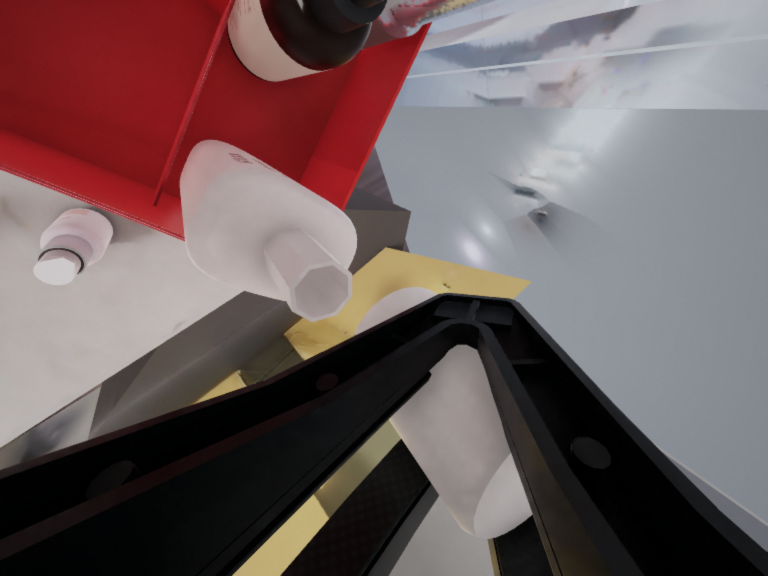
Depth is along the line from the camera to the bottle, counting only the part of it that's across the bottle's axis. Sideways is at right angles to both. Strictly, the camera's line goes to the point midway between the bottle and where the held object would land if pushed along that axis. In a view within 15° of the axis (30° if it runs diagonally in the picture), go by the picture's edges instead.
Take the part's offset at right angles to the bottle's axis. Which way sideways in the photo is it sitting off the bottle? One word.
right

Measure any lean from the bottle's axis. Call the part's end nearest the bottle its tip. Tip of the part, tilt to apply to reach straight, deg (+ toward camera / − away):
7°

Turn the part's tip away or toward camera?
toward

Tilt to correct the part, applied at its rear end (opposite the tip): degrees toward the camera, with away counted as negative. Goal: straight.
-7°
